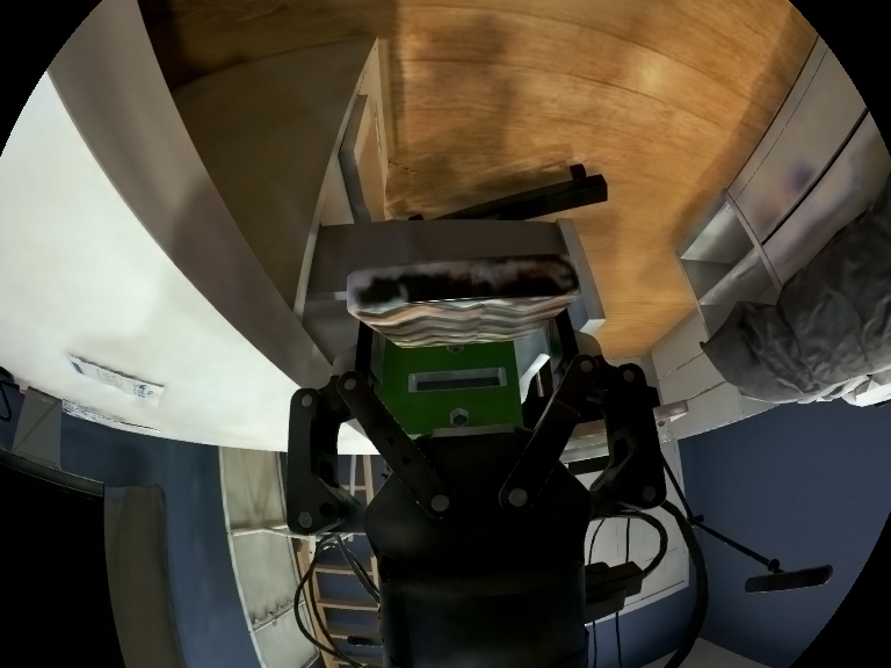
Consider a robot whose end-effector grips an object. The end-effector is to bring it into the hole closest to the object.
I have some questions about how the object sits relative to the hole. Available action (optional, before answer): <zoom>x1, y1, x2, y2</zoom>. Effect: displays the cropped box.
<zoom>280, 140, 580, 440</zoom>
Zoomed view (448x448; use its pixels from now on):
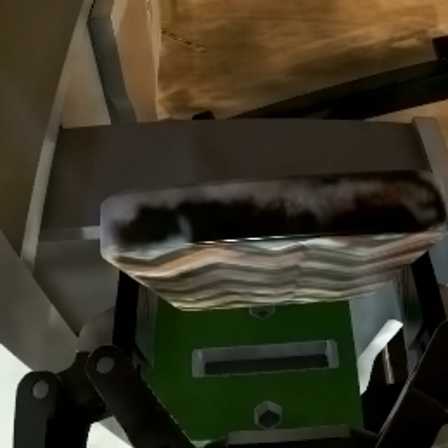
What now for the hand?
Swing the object's tail end 16 degrees to the far side, pivoting on its leading end. Move the object 8.3 mm left and 1.0 mm to the far side. Then guide it straight in.
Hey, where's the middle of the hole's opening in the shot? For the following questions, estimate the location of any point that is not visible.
(264, 358)
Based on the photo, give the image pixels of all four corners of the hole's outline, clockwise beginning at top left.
(197, 350), (330, 340), (333, 366), (198, 376)
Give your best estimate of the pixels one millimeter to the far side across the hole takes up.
1.6
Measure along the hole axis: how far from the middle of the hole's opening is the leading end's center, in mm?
Hard to tell from this far: about 82 to 113 mm. A closer look would help.
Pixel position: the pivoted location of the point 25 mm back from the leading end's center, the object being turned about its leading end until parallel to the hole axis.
(272, 260)
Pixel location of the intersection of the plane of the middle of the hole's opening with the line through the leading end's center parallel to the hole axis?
(278, 359)
